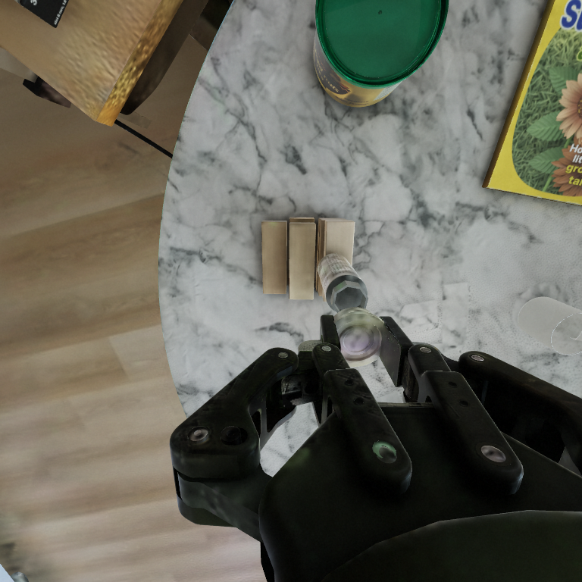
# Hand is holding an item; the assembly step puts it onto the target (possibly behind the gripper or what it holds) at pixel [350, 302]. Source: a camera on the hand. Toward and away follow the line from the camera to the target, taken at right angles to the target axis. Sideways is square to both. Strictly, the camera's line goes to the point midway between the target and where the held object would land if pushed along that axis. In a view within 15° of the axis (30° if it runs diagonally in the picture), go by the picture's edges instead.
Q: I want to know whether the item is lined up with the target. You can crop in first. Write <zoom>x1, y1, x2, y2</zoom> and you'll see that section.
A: <zoom>310, 280, 420, 390</zoom>
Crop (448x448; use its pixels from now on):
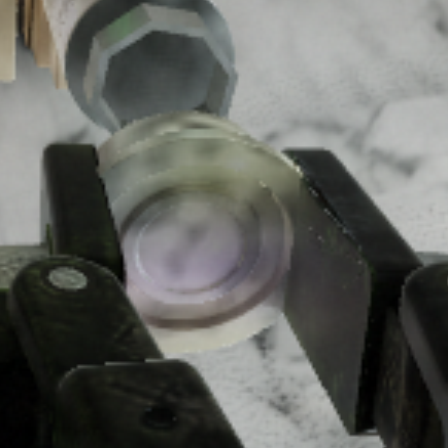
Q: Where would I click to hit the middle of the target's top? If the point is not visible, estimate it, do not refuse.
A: [164, 90]
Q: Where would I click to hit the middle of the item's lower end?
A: [174, 196]
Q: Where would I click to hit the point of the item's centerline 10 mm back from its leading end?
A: [187, 238]
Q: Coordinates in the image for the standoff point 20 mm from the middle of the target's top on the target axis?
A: [189, 140]
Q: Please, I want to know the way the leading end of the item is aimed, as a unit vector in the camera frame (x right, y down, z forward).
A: [0.01, -0.45, 0.89]
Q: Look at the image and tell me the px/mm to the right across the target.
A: 6.4
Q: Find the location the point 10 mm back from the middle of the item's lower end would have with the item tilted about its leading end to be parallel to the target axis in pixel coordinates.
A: [188, 229]
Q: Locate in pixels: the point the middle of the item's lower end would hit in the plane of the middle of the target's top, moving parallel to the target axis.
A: [147, 132]
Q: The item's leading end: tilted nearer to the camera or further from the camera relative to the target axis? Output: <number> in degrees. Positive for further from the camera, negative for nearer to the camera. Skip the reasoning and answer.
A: -7.1
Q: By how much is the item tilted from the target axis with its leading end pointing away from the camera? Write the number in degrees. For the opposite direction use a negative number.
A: -7.1
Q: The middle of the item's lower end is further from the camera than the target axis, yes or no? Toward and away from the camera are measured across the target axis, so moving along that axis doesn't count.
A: yes
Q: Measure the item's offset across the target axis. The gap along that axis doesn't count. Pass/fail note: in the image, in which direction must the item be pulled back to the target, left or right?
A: Right
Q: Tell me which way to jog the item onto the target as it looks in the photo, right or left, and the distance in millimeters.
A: Right, 5.2 millimeters
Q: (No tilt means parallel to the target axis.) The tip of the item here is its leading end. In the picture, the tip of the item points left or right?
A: right
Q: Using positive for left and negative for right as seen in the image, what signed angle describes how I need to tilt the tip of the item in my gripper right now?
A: 3.8°
